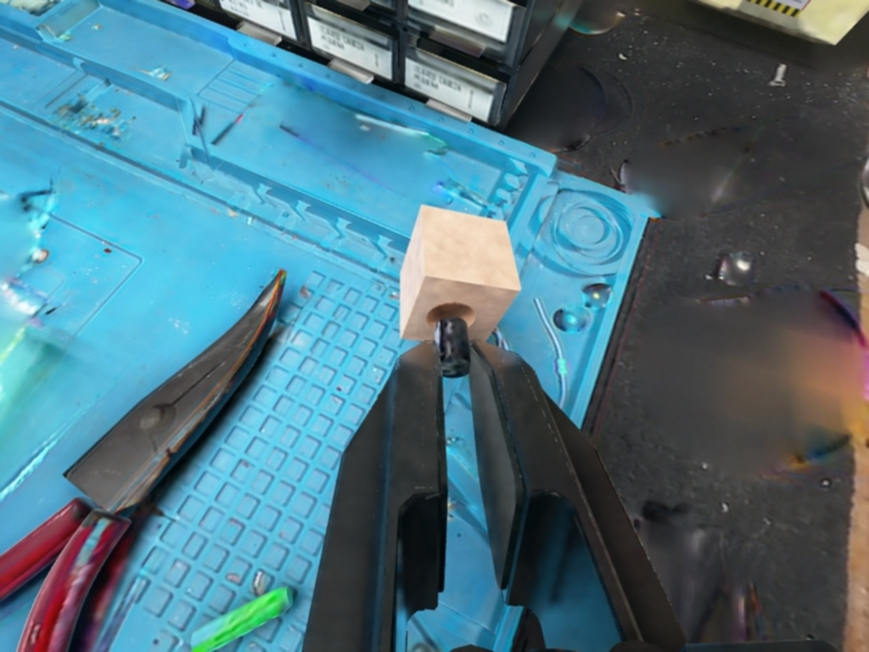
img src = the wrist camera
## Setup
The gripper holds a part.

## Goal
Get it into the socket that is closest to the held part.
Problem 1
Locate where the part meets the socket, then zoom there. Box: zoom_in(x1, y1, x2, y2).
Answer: zoom_in(390, 260, 500, 370)
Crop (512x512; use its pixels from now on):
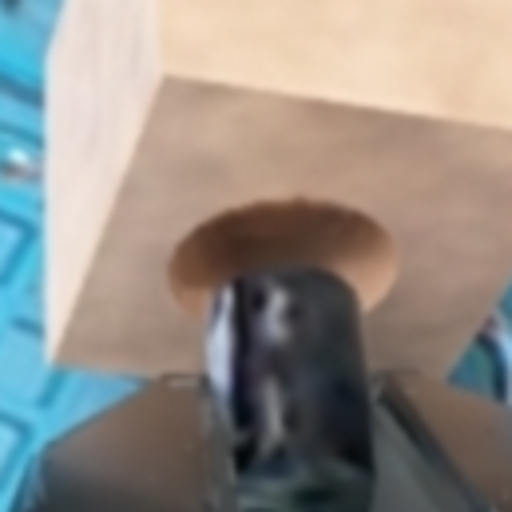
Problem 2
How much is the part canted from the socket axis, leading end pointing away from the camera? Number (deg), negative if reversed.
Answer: 3
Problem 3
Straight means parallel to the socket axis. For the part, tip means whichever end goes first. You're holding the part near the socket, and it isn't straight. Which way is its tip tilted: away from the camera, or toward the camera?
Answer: away
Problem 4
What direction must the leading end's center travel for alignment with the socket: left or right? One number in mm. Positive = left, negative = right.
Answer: -0.2
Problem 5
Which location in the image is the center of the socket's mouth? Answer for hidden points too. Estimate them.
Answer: [283, 271]
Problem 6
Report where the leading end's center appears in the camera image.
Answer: [284, 315]
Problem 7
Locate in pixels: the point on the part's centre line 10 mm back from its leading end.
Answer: [296, 465]
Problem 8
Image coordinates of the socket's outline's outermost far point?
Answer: [289, 337]
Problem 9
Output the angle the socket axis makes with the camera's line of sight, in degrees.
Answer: 53°
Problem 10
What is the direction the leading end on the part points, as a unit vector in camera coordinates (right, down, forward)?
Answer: [-0.04, -0.77, 0.63]
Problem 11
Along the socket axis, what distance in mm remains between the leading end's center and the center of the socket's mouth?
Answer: 3.0 mm
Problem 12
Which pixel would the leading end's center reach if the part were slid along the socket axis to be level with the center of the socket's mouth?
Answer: [280, 272]
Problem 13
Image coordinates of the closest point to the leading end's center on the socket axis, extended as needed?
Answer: [287, 315]
